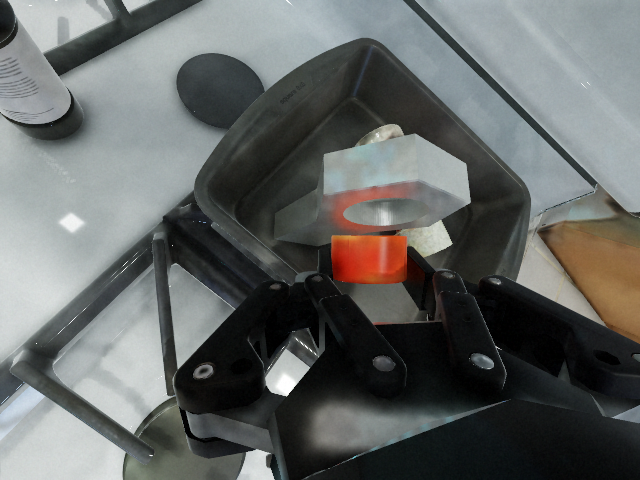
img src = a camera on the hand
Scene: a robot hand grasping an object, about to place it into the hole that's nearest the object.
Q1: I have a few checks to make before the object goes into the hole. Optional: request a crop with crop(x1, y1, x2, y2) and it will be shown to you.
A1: crop(270, 140, 480, 350)
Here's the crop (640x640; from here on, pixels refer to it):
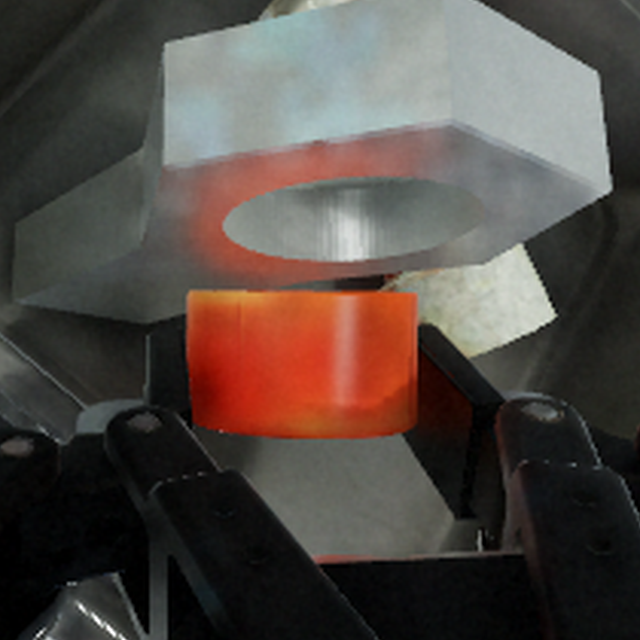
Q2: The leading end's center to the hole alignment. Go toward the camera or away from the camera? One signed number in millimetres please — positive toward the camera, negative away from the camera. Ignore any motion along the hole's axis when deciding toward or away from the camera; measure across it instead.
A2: +15
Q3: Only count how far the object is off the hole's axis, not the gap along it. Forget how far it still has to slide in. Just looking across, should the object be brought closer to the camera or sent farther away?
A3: closer
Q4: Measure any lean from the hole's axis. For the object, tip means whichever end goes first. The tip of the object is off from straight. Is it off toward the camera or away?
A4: toward
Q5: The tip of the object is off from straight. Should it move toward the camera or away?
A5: away
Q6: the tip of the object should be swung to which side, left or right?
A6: left
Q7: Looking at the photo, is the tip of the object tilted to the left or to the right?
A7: To the right.
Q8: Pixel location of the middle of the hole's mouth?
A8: [349, 224]
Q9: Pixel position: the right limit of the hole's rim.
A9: [483, 218]
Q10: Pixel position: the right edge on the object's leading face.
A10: [417, 292]
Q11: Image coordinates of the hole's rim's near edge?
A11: [352, 176]
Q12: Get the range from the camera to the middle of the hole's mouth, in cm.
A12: 15.0 cm
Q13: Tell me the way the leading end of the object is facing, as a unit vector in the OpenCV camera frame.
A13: [0.01, -1.00, -0.02]
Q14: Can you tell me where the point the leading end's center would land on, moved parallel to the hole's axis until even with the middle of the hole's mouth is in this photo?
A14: [299, 251]
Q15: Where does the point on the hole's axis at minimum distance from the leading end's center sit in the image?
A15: [351, 268]
